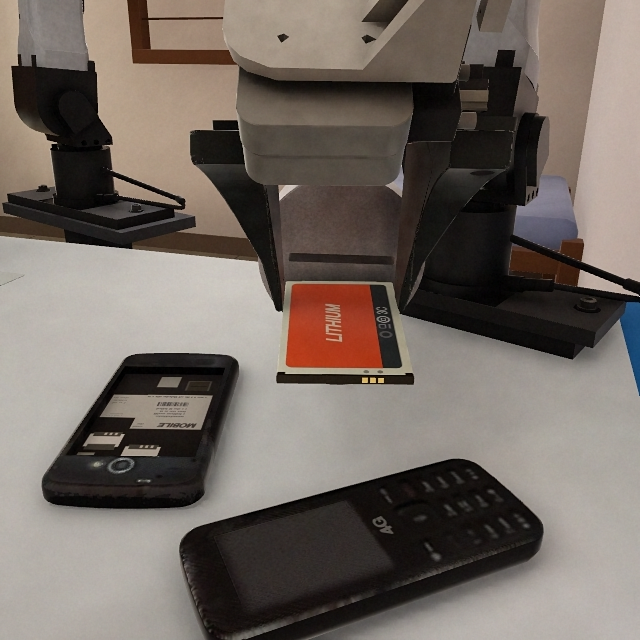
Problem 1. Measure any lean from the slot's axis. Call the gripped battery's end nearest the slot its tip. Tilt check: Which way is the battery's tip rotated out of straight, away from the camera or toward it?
The tip is rotated 6.9° toward the camera.
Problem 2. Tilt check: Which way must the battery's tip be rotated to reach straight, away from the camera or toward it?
The tip must be rotated 6.9° away from the camera.
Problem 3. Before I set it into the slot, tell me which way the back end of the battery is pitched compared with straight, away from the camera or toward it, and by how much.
Away from the camera by 6.9°
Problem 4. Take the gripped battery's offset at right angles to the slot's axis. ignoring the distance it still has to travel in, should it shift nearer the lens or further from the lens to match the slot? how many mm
nearer the lens, 10 mm
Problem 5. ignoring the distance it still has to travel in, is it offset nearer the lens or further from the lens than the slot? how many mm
further from the lens, 10 mm
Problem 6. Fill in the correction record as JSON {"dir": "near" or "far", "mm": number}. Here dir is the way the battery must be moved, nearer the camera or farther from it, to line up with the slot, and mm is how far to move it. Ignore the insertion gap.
{"dir": "near", "mm": 10}
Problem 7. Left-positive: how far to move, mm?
-2 mm
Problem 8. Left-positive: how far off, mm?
2 mm
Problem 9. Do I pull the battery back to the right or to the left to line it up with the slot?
right
